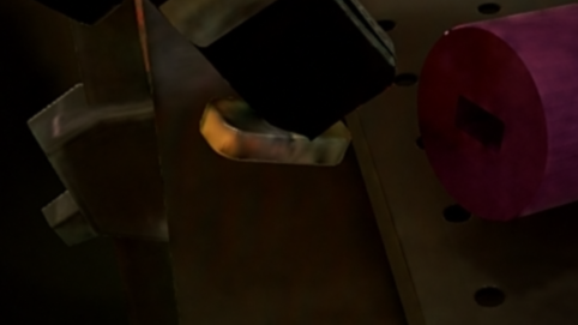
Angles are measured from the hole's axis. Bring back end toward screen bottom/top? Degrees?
Toward screen bottom, 14°
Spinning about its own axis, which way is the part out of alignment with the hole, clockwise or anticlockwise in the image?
It's out clockwise.
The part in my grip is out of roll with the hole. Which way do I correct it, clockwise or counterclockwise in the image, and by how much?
Counterclockwise, by 8°.
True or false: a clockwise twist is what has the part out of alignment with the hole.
True
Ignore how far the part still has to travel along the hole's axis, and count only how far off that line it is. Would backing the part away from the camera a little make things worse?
Yes
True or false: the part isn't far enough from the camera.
False
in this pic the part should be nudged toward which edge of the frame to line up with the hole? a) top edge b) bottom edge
b
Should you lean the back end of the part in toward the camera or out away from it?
away
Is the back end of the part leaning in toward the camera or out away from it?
toward
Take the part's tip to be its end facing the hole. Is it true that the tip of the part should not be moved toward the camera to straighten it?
No
